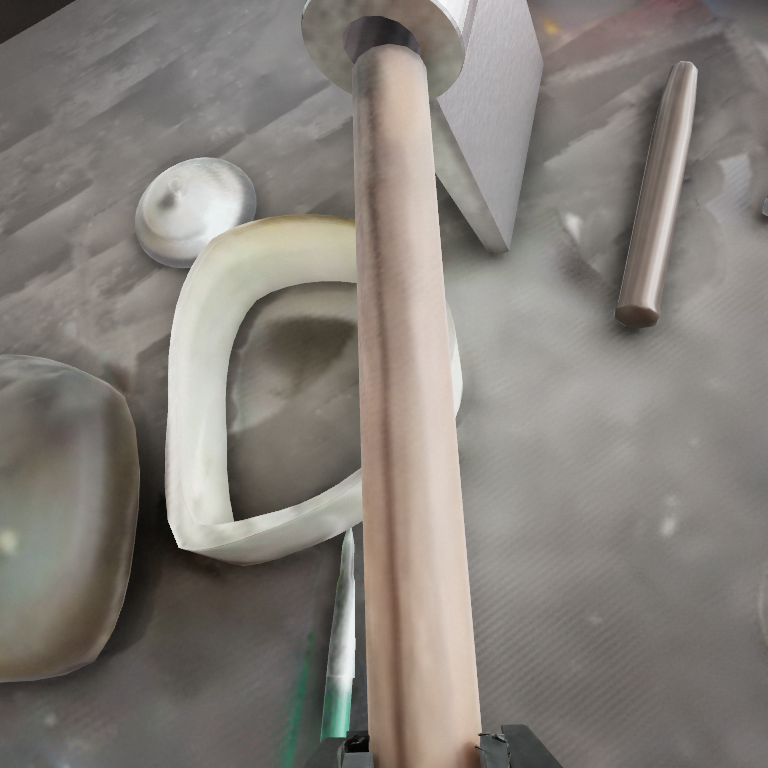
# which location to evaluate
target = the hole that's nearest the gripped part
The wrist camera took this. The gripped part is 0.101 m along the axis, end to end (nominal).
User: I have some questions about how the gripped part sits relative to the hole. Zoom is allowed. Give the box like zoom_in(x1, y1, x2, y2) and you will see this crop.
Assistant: zoom_in(90, 0, 520, 430)
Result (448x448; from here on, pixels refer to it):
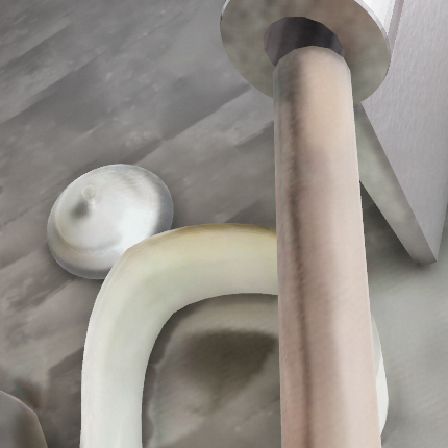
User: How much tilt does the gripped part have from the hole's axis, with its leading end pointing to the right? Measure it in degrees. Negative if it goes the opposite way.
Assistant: -13
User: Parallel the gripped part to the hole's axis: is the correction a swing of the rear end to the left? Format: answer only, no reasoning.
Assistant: yes
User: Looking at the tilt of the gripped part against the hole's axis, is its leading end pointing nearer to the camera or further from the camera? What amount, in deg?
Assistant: further, 9°
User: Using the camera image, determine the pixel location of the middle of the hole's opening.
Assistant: (303, 50)
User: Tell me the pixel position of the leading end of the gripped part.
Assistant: (311, 78)
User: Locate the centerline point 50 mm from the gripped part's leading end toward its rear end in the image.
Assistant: (328, 401)
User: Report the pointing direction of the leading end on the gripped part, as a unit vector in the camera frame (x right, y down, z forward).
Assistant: [-0.04, -0.91, 0.40]
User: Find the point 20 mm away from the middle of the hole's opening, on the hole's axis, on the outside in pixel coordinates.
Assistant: (272, 167)
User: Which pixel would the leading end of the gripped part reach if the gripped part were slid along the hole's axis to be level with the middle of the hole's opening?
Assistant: (317, 54)
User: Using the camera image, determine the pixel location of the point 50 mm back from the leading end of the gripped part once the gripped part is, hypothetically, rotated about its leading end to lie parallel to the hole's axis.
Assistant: (224, 408)
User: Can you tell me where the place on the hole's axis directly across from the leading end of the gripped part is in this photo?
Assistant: (297, 75)
